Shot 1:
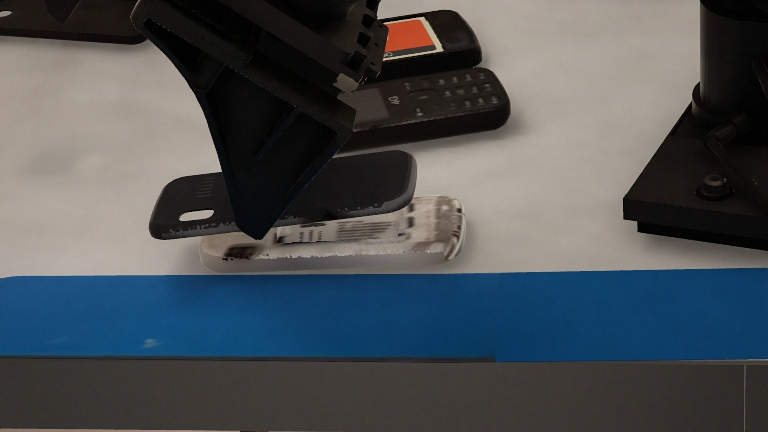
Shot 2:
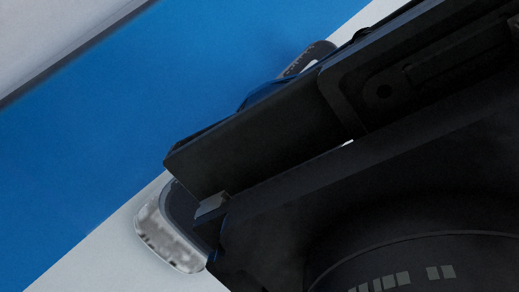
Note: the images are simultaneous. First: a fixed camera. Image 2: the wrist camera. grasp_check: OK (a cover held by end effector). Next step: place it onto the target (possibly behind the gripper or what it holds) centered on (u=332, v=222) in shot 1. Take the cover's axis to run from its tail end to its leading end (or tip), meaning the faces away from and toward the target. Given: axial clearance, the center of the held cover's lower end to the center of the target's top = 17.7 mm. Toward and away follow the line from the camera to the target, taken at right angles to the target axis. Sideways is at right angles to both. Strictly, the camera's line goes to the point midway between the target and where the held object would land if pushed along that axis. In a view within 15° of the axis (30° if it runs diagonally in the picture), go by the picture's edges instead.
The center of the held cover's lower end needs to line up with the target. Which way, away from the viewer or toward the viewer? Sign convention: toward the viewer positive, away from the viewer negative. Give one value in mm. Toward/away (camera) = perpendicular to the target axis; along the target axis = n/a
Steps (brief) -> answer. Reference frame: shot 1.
Shot 1: leading end at (284, 198), target at (332, 222)
Shot 2: leading end at (274, 149), target at (244, 177)
Let g be the gap along the axis, d the offset away from shot 1's camera, and s the offset to the right in shot 1
s ≈ -20.0 mm
In shot 1 it looks 13.1 mm out along the axis: 0.88 g + 0.47 d + 0.01 s = 13.1
In shot 2 it looks 3.7 mm out along the axis: 0.45 g + 0.89 d - 0.01 s = 3.7
Solving: g = 17.8 mm, d = -5.1 mm
Answer: -5.1
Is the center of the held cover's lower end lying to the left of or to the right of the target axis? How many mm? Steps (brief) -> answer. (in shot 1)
Leading end at (284, 198), target at (332, 222)
Gap along the axis ≈ 17.7 mm
Pushed straight on, it lands at (288, 233)
Its miss has a component of 44.0 px to the left
Scale that way ≈ 2.21 px/mm
Offset = 44.0 / 2.21 = 19.9 mm
Answer: Left, 19.9 mm
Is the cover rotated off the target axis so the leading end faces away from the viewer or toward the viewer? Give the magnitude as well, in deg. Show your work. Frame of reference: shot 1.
If it were straight, the cover would be seen about 63° from end-on
It's seen about 64° from end-on
Its tail end leans 64 - 63 = 1° away from the viewer, so its leading end points toward the viewer
Answer: Toward, 1°
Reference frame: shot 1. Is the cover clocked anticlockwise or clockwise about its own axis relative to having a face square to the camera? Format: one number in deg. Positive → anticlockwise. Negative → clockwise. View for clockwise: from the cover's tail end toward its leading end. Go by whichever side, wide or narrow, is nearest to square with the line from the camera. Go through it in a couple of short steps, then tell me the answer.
Across its leading end, its midline runs from (155, 214) to (416, 183)
Square to the camera, that would run from (153, 228) to (415, 169)
So it's rolled about 13° clockwise
Answer: -13
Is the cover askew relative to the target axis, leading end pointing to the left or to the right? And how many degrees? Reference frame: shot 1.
Right, 5°
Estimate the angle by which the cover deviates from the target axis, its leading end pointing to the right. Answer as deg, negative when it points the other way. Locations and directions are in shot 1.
5
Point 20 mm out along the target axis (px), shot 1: (327, 184)
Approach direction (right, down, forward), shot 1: [0.09, 0.88, 0.47]
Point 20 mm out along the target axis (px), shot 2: (258, 188)
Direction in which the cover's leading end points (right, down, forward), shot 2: [-0.46, -0.13, 0.88]
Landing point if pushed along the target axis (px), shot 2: (260, 142)
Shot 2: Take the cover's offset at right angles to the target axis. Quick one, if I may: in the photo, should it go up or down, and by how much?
Down, 20.4 mm
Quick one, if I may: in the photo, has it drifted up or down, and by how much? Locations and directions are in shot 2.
Up, 20.4 mm
